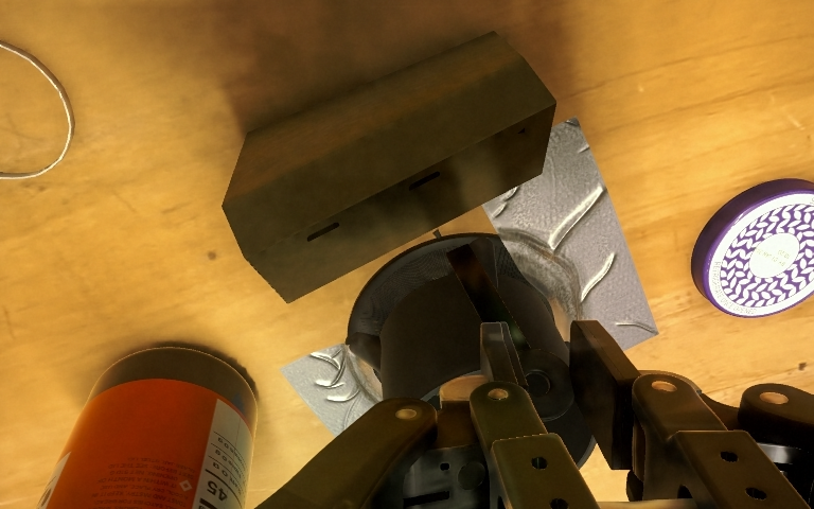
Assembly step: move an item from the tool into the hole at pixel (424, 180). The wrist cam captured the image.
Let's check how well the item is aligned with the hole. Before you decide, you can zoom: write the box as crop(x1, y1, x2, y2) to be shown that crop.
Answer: crop(350, 130, 580, 360)
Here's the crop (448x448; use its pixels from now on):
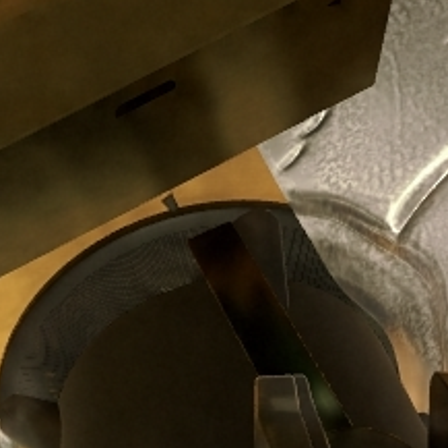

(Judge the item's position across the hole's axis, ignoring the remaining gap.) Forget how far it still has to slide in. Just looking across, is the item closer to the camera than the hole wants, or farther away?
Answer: farther away

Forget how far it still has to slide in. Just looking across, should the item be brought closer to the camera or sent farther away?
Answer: closer

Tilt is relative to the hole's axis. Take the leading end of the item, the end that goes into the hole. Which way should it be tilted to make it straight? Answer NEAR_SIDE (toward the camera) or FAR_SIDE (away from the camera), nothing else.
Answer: NEAR_SIDE

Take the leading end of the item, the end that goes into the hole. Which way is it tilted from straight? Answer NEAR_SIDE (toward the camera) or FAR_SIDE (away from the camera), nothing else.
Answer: FAR_SIDE

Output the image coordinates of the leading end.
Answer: (208, 230)

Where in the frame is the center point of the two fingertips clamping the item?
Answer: (361, 438)

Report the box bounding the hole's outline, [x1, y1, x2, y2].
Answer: [114, 80, 175, 117]

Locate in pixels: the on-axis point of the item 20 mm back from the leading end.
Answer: (270, 334)

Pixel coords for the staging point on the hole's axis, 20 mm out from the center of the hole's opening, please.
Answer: (210, 206)

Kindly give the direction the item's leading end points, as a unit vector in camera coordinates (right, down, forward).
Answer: [-0.43, -0.79, 0.44]

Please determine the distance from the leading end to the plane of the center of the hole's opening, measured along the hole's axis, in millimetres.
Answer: 16.3

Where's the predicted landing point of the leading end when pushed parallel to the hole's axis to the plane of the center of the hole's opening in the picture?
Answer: (160, 149)

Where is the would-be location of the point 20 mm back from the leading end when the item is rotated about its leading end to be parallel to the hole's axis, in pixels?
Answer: (271, 336)

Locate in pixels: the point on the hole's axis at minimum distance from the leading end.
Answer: (197, 185)
